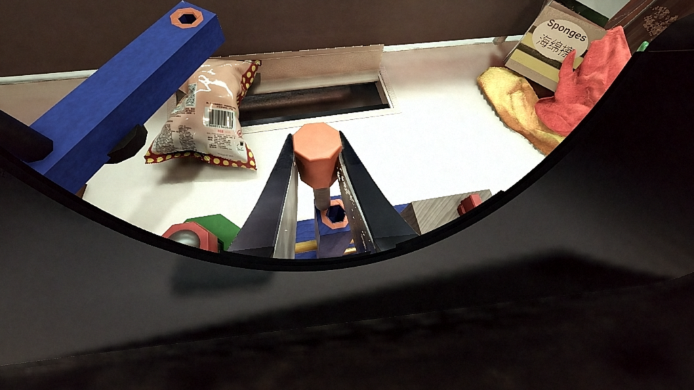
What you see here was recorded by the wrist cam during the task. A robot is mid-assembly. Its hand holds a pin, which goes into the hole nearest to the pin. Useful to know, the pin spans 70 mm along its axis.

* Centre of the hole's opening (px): (336, 213)
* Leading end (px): (323, 206)
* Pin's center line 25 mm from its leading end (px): (321, 189)
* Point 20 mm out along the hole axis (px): (338, 203)
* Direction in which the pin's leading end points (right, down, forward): [-0.05, 0.44, 0.90]
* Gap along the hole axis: 0.7 mm
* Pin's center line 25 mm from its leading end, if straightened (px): (324, 192)
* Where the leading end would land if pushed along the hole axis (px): (323, 206)
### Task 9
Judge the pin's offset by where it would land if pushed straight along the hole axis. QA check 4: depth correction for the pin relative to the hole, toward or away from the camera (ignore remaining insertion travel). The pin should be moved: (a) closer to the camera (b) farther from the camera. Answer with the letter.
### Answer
a
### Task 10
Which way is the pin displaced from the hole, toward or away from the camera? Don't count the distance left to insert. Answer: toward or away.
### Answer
away
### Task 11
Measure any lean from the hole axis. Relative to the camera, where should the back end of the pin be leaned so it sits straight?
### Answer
Toward the camera
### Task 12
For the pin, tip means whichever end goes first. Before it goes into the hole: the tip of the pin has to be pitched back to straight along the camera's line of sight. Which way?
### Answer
Away from the lens
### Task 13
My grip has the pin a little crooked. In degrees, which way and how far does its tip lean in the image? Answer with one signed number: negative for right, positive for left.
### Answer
-4°
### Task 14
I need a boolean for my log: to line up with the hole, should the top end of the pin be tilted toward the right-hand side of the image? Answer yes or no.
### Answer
yes
